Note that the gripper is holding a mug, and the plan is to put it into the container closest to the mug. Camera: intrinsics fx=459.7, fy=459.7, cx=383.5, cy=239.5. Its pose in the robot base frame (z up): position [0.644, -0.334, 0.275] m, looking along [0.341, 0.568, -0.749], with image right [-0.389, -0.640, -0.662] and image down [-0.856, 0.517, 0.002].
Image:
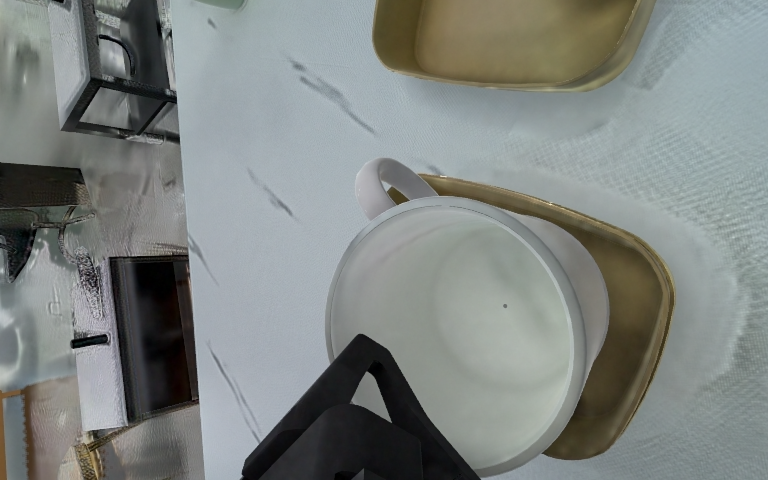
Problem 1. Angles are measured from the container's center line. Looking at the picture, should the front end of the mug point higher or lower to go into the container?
lower

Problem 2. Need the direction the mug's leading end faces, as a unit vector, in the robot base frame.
[0.09, 0.18, -0.98]

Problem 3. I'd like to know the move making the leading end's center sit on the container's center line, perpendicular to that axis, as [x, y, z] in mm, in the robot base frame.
[12.5, 23.7, 0.0]

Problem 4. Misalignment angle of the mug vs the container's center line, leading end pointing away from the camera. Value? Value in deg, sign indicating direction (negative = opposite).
+12

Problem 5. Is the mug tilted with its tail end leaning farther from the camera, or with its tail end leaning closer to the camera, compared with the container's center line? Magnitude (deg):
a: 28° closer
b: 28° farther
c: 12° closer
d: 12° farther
c

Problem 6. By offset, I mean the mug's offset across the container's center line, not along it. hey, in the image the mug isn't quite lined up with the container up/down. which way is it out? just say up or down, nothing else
down

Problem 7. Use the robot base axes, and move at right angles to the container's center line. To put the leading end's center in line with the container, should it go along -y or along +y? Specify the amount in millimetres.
+y, 23.7 mm

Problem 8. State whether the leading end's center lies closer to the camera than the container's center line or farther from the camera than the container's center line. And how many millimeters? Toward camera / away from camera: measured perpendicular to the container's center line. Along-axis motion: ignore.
Closer, 26.2 mm

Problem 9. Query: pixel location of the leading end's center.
[509, 304]

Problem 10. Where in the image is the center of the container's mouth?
[476, 299]

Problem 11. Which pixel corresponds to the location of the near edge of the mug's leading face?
[605, 283]

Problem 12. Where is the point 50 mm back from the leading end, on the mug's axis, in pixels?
[476, 318]

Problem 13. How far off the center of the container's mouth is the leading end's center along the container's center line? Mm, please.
14.6 mm

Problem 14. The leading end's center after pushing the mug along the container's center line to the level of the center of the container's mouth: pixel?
[523, 301]

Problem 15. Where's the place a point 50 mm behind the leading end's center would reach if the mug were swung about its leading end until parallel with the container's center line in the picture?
[451, 317]
